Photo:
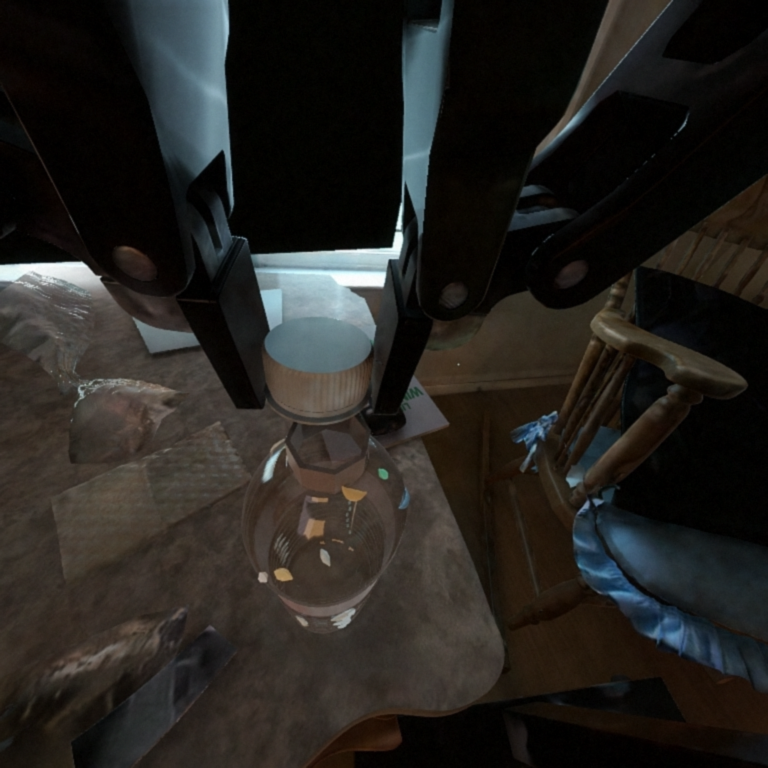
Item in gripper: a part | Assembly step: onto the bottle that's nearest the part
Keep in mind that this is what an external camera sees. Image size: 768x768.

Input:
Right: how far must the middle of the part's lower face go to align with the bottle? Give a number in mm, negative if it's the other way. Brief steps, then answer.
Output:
Bottom at (320, 386), bottle at (329, 435)
Gap along the axis ≈ 8.2 mm
Pushed straight on, it lands at (320, 404)
Its miss has a component of 8.1 px left
Scale that way ≈ 3.38 px/mm
Offset = 8.1 / 3.38 = 2.4 mm
=> +2.4
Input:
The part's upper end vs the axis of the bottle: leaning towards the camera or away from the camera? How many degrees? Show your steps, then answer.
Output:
Bottom at (320, 386)
10 mm back along its center line: (320, 358)
If it were straight, that would be at (319, 360)
The difference has a component of 1.7 px away from the camera
At about 2.37 px/mm, that's 1.7 / 2.37 = 0.7 mm
Its upper end leans asin(0.7 / 10) = 4° that way, so its bottom points towards the camera
=> 4° away
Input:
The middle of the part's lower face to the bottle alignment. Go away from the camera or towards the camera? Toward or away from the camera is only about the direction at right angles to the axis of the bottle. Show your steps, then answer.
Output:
Bottom at (320, 386), bottle at (329, 435)
Gap along the axis ≈ 8.2 mm
Pushed straight on, it lands at (320, 404)
Its miss has a component of 31.3 px away from the camera
Scale that way ≈ 2.63 px/mm
Offset = 31.3 / 2.63 = 11.9 mm
=> towards
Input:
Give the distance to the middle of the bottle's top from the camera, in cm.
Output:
8.2 cm
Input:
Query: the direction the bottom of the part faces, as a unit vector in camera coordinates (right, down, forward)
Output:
[-0.15, 0.76, 0.64]
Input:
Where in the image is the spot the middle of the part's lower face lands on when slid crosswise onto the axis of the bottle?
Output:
(329, 417)
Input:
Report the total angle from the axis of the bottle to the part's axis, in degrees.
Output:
4
